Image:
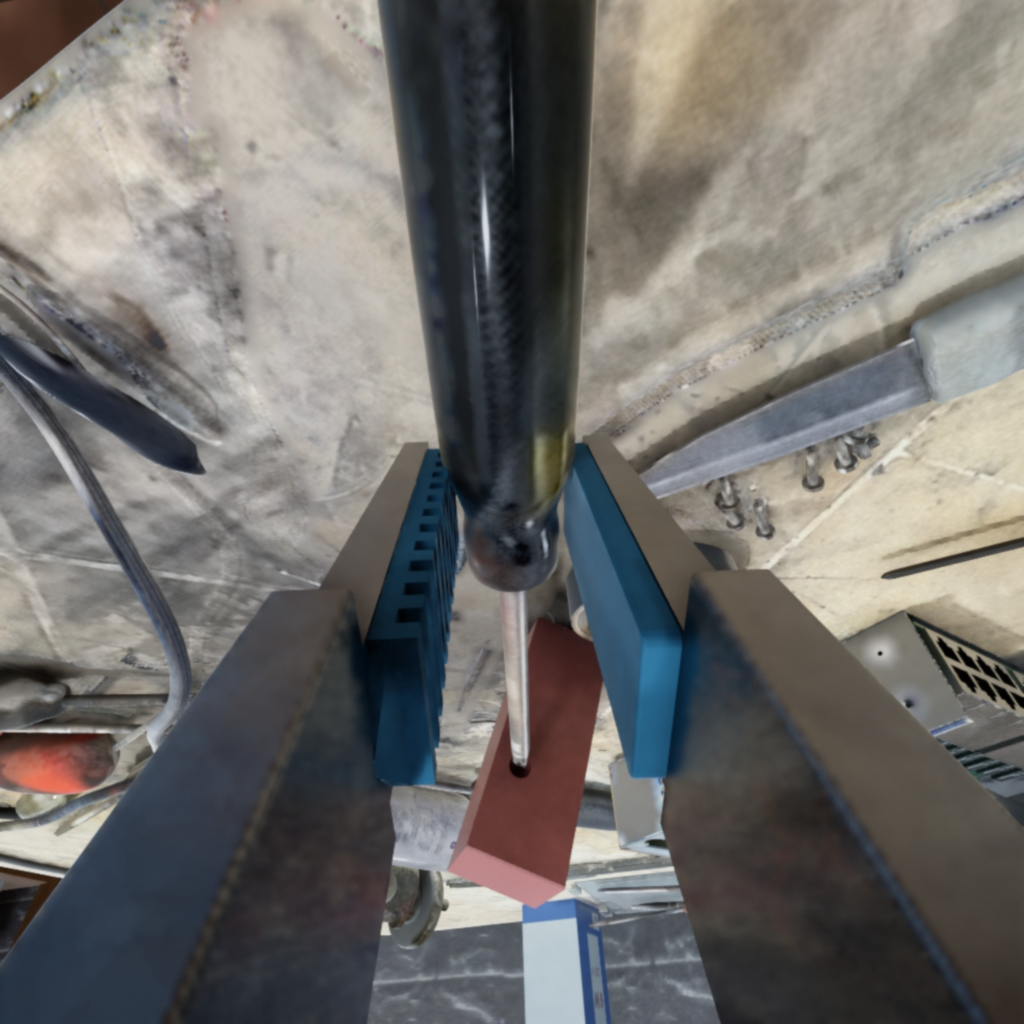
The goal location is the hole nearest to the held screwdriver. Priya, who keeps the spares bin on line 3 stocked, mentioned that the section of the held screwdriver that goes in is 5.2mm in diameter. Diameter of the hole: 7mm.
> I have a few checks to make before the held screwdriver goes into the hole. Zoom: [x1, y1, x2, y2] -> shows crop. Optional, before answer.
[490, 710, 590, 810]
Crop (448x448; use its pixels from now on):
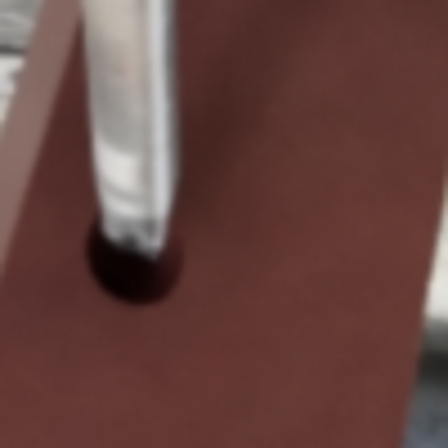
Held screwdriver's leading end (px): (140, 243)
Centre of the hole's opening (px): (135, 251)
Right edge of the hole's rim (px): (185, 257)
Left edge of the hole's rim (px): (85, 246)
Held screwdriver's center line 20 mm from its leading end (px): (136, 126)
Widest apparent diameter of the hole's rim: 111 px
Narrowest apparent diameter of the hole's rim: 96 px
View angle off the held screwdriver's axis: 19 degrees
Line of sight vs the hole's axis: 25 degrees
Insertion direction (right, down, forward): [-0.27, 0.67, 0.69]
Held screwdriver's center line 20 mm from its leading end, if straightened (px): (229, 128)
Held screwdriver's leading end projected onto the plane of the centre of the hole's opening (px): (131, 255)

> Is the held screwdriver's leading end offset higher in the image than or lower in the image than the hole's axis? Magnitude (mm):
0.3 mm lower

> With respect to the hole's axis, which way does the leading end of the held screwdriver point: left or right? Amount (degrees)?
17 degrees right

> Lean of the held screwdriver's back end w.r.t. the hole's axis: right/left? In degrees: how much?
17 degrees left
